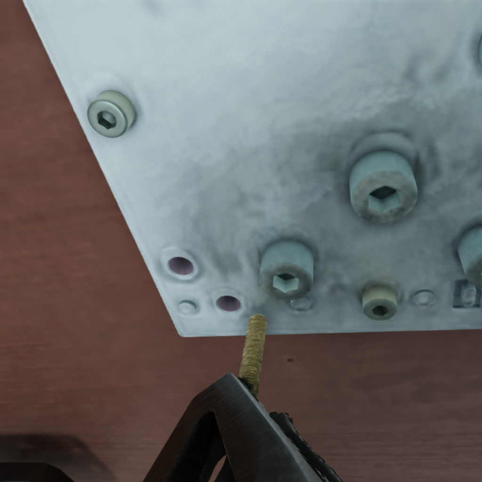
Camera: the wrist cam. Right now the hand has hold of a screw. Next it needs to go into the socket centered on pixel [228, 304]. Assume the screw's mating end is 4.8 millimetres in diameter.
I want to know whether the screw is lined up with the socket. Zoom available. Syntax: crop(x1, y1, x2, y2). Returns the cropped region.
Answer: crop(170, 280, 350, 460)
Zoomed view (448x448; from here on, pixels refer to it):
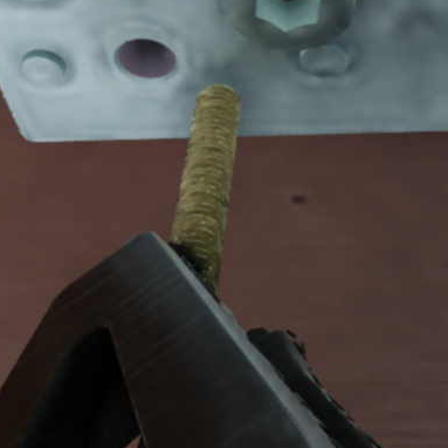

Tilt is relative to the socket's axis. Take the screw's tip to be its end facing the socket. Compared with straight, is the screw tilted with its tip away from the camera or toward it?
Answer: It's tilted with its tip away from the camera.

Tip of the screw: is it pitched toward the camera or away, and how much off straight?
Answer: Away, 12°

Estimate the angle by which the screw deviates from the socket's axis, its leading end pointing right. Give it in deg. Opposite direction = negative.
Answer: +1

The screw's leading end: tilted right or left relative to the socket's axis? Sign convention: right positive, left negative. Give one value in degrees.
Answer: +1
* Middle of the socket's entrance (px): (146, 61)
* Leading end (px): (219, 96)
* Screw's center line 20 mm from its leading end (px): (197, 231)
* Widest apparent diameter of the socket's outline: 59 px
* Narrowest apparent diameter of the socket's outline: 39 px
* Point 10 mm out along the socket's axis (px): (131, 133)
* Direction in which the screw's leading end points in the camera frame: [0.13, -0.48, 0.87]
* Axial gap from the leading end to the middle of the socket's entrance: 3.5 mm
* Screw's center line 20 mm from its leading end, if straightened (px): (197, 260)
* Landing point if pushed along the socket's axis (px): (222, 72)
